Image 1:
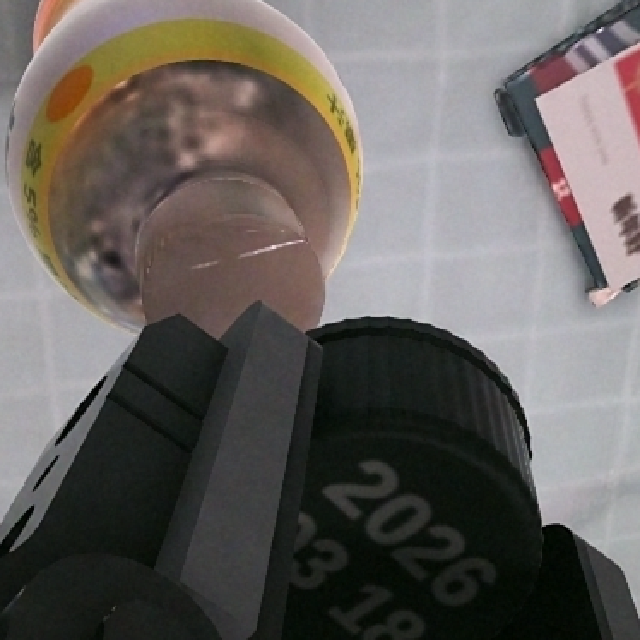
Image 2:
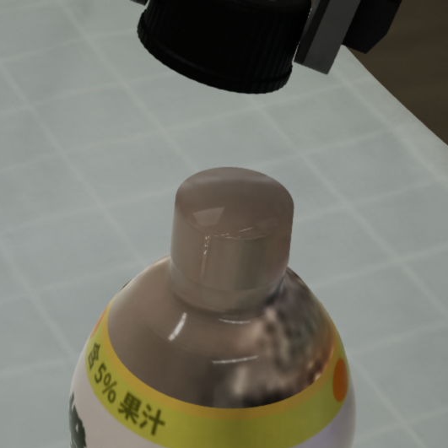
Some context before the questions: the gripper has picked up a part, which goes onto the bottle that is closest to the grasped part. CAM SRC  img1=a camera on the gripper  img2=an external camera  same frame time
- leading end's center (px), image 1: [378, 448]
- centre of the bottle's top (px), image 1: [236, 299]
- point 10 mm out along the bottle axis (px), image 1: [247, 333]
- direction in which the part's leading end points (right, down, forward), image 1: [0.04, -0.41, 0.91]
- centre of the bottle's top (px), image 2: [234, 202]
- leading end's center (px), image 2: [212, 53]
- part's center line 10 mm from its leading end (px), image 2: [230, 6]
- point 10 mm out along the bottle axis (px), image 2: [239, 163]
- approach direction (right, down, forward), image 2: [-0.04, 0.74, 0.67]
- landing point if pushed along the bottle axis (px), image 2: [196, 213]
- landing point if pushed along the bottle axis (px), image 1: [302, 290]
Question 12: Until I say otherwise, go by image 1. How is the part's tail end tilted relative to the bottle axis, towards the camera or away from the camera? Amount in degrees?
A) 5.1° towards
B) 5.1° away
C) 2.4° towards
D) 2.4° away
A
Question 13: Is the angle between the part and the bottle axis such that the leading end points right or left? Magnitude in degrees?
right, 15.1°
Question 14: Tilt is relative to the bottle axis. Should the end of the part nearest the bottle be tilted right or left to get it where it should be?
left
